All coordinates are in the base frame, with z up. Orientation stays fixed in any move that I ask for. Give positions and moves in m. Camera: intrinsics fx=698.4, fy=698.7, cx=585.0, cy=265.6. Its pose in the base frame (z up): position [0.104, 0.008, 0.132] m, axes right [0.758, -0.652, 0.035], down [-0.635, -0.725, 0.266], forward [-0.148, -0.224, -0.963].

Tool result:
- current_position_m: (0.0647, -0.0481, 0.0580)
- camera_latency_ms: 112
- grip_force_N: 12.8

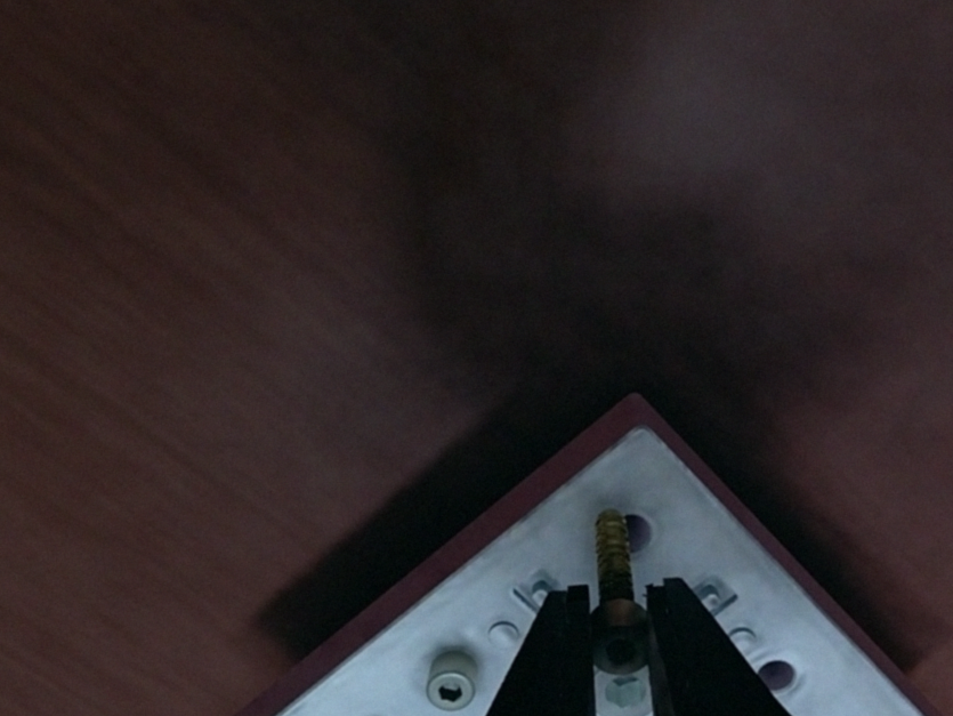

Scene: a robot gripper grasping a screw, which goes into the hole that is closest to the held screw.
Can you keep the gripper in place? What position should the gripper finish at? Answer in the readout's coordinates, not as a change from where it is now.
(0.0647, -0.0481, 0.0580)
